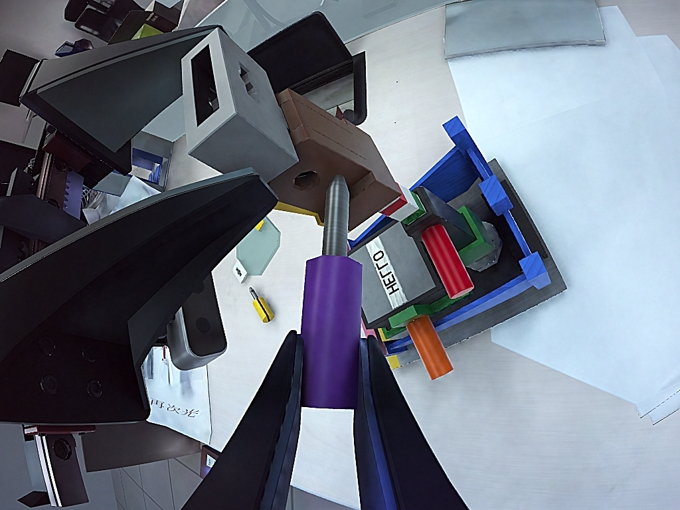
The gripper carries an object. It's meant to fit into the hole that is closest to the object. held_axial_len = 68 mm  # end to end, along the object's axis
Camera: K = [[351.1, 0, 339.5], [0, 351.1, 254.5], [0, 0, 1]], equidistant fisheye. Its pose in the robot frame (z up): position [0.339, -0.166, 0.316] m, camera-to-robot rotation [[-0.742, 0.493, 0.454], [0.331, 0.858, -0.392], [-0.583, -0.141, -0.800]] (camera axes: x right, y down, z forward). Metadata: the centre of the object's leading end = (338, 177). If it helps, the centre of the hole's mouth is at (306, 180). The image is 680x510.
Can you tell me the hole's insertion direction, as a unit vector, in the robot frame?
[0.00, -1.00, 0.00]
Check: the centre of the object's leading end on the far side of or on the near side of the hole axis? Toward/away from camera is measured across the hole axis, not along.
Far side
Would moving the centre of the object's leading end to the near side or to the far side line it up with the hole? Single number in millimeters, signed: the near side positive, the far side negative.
2.0
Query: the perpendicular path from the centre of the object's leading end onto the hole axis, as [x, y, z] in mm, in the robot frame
[7.7, 0.0, 6.2]
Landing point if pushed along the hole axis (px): (336, 172)
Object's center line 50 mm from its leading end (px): (330, 338)
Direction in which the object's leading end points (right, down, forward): [0.04, -0.91, 0.41]
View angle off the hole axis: 54°
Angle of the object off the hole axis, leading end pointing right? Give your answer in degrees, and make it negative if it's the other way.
21
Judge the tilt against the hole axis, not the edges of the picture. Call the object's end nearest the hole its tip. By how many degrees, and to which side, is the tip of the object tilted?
21° to the right
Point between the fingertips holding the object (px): (330, 346)
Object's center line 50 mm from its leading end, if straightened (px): (402, 326)
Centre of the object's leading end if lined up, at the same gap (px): (308, 186)
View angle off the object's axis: 53°
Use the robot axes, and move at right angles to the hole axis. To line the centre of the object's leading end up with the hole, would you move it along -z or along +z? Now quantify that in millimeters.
+z, 6.2 mm
